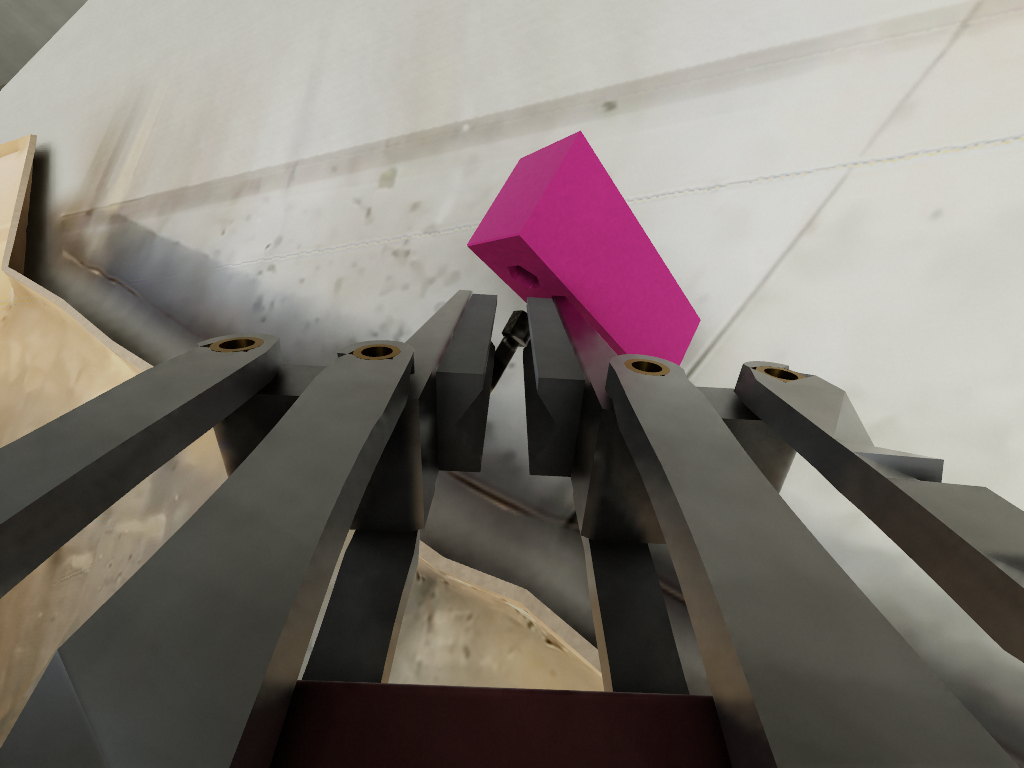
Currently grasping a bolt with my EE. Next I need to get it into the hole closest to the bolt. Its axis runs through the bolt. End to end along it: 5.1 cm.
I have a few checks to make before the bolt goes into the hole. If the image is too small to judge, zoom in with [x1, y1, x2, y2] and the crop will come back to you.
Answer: [460, 250, 620, 410]
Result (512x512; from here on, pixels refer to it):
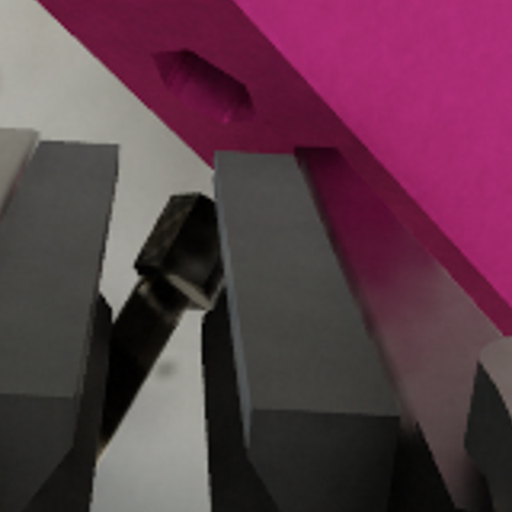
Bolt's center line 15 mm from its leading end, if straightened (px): (139, 345)
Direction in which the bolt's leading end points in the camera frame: [0.46, -0.86, 0.23]
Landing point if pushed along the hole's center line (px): (268, 115)
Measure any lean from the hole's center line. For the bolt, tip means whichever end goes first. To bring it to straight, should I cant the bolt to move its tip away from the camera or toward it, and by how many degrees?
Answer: Tip toward the camera, 3°
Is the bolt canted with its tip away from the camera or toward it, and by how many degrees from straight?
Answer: Tip away from the camera, 3°
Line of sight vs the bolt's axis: 67°
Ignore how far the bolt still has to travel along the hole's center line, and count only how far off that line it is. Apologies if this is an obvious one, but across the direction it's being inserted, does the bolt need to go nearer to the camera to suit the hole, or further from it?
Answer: further
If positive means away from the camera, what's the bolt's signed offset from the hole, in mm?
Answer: -1.9 mm
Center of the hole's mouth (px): (205, 87)
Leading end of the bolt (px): (211, 216)
